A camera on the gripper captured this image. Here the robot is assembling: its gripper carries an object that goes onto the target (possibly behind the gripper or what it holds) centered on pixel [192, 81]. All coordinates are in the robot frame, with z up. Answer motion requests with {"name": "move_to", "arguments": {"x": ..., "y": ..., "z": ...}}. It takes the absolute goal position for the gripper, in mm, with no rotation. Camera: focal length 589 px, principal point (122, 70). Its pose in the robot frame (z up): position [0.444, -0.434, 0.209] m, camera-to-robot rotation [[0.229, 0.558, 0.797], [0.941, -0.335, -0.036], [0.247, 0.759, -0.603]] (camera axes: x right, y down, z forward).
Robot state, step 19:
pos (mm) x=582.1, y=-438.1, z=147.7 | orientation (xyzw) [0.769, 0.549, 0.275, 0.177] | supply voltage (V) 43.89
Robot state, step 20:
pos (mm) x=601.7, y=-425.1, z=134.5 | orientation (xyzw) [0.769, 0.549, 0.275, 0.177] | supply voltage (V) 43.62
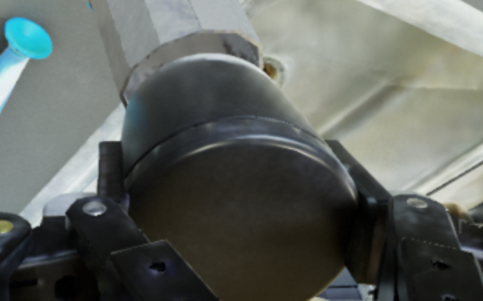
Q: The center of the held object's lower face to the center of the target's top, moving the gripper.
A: {"name": "move_to", "arguments": {"x": 600.6, "y": -423.0, "z": 118.6}}
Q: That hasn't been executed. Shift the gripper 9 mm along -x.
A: {"name": "move_to", "arguments": {"x": 592.7, "y": -425.1, "z": 134.5}}
